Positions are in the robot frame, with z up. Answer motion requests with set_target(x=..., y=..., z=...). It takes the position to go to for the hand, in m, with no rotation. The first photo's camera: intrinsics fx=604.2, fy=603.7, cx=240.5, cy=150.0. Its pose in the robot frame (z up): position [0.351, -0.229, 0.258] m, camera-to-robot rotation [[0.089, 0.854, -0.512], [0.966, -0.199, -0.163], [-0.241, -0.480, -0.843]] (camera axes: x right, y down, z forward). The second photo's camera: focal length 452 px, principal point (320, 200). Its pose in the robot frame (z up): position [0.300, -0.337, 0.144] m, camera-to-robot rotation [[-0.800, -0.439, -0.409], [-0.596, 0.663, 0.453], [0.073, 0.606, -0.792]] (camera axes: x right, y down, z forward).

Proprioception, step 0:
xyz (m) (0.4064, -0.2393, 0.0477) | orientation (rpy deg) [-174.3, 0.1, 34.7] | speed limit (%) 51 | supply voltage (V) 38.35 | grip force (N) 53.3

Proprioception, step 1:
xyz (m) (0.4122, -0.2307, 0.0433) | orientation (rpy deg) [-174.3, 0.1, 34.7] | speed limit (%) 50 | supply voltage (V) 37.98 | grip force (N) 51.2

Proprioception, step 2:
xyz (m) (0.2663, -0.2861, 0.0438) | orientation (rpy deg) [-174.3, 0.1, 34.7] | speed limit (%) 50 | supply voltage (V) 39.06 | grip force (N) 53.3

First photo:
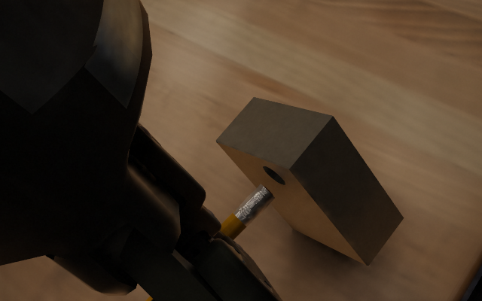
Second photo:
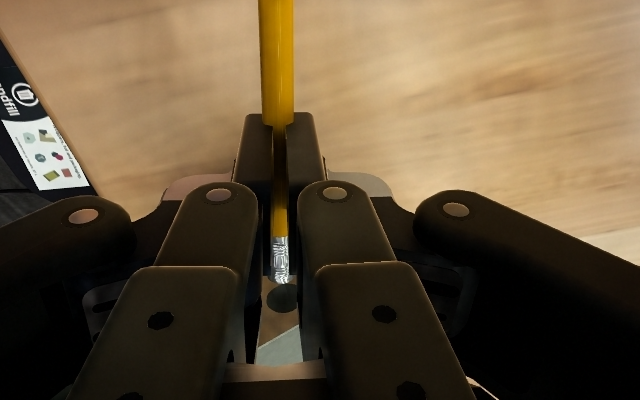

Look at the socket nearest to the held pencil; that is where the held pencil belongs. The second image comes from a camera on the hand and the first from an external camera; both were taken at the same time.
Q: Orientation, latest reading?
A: [-174.3, 0.1, 34.7]

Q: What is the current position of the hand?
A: (0.2663, -0.2861, 0.0438)

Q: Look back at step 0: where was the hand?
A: (0.4064, -0.2393, 0.0477)
